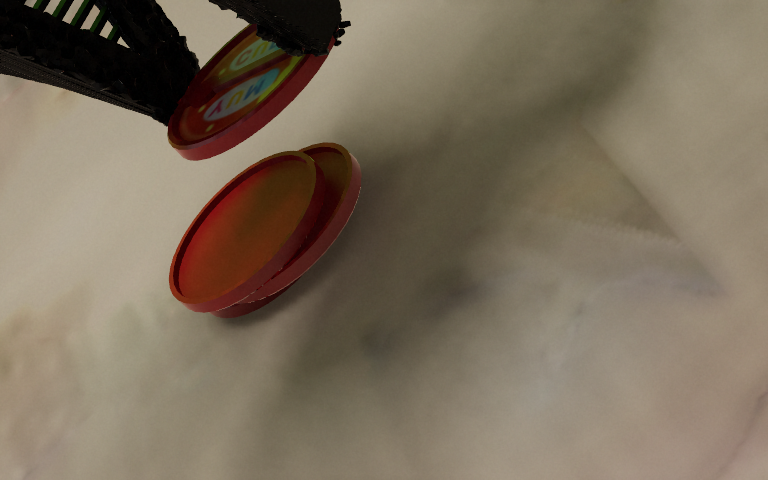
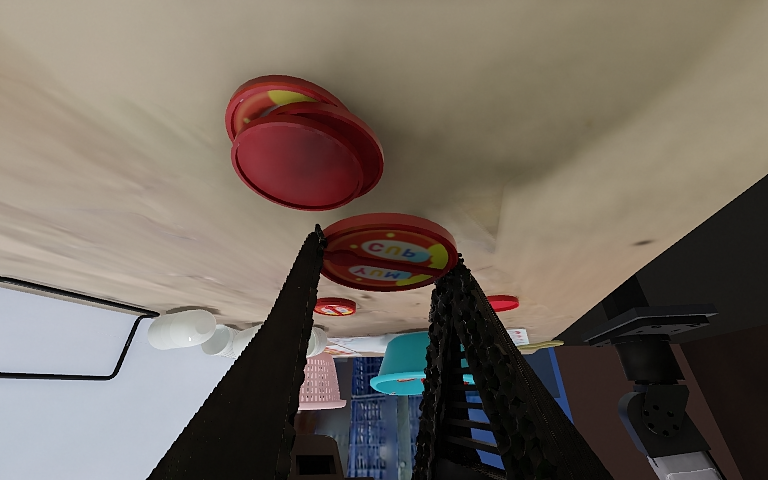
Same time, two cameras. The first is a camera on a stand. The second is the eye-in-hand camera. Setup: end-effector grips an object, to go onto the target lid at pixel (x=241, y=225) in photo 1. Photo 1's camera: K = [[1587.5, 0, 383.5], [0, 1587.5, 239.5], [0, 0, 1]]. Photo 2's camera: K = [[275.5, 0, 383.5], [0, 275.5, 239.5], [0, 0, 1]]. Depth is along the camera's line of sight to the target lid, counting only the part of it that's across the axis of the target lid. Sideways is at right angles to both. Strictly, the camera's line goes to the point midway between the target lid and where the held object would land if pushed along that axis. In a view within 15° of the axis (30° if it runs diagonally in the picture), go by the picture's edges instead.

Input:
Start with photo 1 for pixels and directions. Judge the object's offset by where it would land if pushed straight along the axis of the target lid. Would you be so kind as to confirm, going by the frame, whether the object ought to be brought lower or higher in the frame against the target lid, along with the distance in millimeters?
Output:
Lower, 28 mm
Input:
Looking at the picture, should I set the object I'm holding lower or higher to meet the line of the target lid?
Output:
lower
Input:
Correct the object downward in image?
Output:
Yes
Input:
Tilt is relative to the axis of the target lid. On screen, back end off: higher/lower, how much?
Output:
Higher, 2°
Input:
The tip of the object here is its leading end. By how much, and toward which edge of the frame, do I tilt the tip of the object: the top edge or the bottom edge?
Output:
2° toward the top edge
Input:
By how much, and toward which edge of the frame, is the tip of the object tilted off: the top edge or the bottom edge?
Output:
2° toward the bottom edge
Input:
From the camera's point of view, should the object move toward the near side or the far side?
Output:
Toward the far side.
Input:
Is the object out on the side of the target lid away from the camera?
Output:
No
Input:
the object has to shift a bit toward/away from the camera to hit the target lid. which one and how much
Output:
away, 20 mm
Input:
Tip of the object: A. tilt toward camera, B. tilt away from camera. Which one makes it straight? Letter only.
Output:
B
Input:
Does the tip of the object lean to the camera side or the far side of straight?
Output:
It leans to the camera side, by 3°.
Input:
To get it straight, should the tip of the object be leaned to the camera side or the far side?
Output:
Lean it 3° to the far side.
